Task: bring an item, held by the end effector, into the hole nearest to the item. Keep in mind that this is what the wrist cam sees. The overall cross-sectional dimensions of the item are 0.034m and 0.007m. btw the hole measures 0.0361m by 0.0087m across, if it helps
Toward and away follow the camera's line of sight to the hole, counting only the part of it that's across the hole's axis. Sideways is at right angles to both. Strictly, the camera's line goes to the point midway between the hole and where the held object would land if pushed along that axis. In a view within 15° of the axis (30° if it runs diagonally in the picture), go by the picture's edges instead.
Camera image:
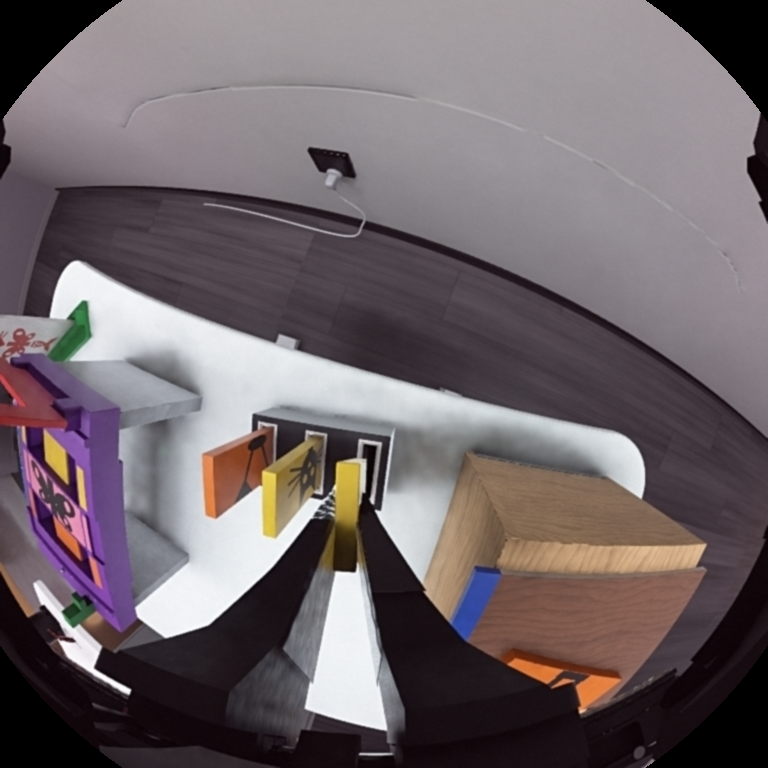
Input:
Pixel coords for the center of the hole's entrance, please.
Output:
x=366, y=472
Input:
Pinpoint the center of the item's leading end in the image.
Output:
x=359, y=487
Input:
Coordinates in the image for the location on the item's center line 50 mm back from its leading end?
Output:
x=354, y=499
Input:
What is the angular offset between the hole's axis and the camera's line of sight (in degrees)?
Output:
22°
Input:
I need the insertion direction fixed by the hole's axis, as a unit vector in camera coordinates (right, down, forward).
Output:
[0.11, -0.07, 0.99]
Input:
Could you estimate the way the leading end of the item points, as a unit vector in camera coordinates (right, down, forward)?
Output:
[-0.03, 0.22, 0.98]
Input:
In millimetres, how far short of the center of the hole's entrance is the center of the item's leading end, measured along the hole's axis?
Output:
16 mm
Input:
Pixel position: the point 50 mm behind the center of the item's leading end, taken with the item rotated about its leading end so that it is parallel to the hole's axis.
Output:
x=338, y=530
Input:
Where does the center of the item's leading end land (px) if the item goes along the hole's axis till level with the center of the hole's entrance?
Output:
x=363, y=478
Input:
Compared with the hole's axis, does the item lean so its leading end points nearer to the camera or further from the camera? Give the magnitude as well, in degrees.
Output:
Further, 19°
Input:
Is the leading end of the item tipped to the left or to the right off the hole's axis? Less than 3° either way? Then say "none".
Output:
none
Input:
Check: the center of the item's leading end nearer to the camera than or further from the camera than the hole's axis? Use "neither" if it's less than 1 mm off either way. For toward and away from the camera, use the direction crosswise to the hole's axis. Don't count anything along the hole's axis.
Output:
Further
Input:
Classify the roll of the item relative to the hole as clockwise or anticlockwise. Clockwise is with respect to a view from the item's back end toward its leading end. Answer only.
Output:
Anticlockwise
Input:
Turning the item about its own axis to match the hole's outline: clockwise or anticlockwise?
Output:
Clockwise
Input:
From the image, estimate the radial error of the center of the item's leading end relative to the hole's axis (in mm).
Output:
4 mm
